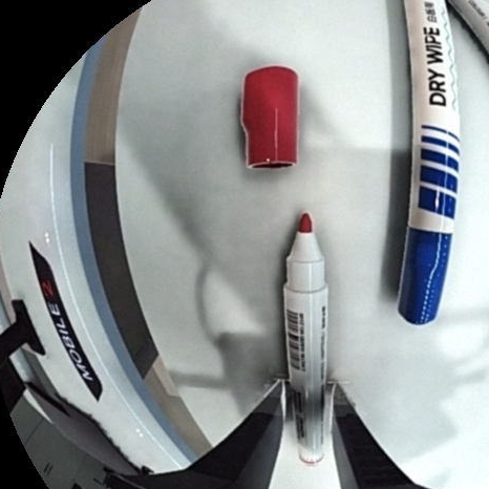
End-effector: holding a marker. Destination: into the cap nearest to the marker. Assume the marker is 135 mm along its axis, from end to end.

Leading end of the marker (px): [305, 213]
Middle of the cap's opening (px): [272, 165]
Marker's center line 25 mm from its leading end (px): [305, 289]
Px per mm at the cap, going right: 3.4
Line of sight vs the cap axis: 83°
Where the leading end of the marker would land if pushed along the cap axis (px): [305, 164]
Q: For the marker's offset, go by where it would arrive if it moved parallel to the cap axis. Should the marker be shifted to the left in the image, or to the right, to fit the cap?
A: It should be shifted to the left.
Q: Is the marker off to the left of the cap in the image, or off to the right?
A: It's off to the right.
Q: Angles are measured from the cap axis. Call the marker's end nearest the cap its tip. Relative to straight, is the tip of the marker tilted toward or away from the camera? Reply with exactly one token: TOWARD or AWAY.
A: AWAY
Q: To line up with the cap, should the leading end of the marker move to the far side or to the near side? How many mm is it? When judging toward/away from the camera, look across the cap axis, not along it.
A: Unclear from this view: somewhere between 6.0 mm to the near side and 4.0 mm to the far side. A closer look or another angle would help.
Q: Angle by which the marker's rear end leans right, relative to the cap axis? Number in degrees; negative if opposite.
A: -2
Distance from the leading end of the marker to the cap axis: 10.0 mm
